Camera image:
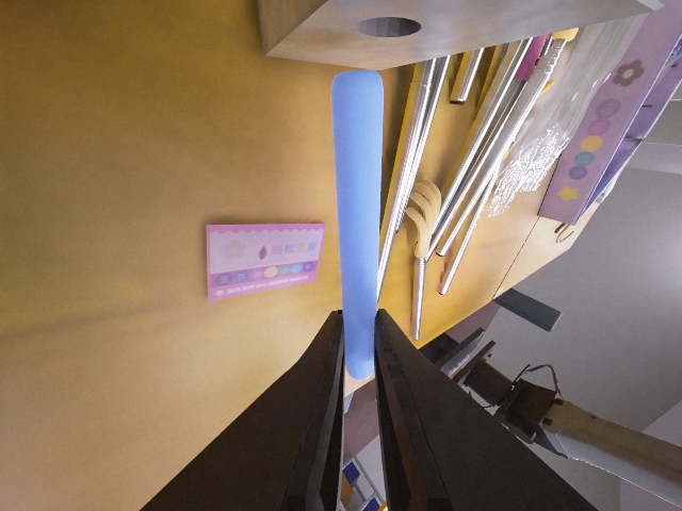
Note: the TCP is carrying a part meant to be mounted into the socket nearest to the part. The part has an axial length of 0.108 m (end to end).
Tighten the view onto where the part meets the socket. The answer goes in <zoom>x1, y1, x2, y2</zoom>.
<zoom>220, 0, 510, 290</zoom>
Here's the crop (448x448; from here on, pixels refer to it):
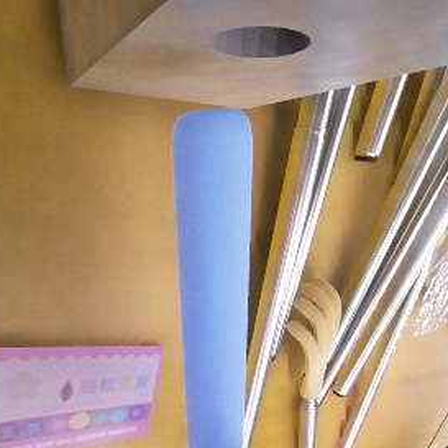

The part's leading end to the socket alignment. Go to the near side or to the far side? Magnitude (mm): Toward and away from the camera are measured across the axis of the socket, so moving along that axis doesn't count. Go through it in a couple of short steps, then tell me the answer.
Leading end at [211, 116], socket at [259, 43]
Gap along the axis ≈ 7.7 mm
Pushed straight in, it lands at [214, 47]
Its miss has a component of 4.2 px to the far side
Scale that way ≈ 2.26 px/mm
Offset = 4.2 / 2.26 = 1.9 mm
Answer: 1.9 mm to the near side

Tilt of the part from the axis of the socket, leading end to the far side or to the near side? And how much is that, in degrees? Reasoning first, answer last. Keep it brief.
Leading end at [211, 116]
50 mm back along its center line: [214, 403]
If it were straight, that would be at [196, 394]
The difference has a component of 8.5 px to the near side
At about 2.4 px/mm, that's 8.5 / 2.4 = 3.5 mm
Its tail end leans asin(3.5 / 50) = 4° that way, so its leading end points to the far side
Answer: 4° to the far side

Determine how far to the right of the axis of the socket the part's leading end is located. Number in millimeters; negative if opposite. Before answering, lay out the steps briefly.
Leading end at [211, 116], socket at [259, 43]
Gap along the axis ≈ 7.7 mm
Pushed straight in, it lands at [214, 47]
Its miss has a component of 44.3 px left
Scale that way ≈ 7.23 px/mm
Offset = 44.3 / 7.23 = 6.1 mm
Answer: -6.1

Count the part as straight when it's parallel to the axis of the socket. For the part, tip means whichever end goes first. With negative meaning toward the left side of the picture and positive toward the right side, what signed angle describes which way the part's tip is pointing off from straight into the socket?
-5°

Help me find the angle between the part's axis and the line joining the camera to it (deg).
79

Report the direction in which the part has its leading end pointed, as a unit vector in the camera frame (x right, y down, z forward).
[-0.05, -0.89, -0.46]
